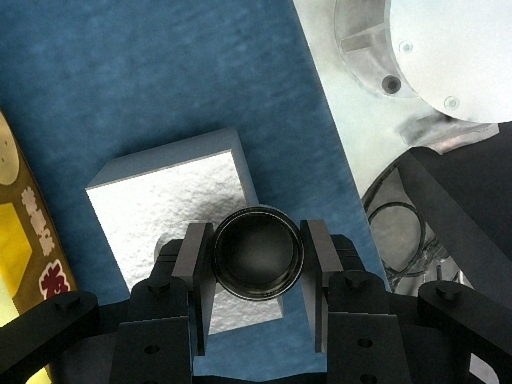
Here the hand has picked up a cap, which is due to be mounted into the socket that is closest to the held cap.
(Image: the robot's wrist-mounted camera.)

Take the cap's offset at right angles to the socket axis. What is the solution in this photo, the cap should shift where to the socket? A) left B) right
A

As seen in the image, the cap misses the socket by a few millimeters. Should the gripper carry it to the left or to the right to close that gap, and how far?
To the left, 18 mm

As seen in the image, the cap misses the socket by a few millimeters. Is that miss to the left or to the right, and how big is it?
To the right, 18 mm

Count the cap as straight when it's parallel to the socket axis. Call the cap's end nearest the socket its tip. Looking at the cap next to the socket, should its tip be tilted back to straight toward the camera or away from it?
Its tip should be tilted back toward the camera.

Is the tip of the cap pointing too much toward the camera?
No

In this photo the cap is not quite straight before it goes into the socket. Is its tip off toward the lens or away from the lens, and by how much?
Away from the lens, 16°

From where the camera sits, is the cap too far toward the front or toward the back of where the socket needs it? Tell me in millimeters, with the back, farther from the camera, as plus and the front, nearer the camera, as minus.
-10 mm

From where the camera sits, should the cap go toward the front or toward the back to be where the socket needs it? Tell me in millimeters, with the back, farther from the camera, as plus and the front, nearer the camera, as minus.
+10 mm
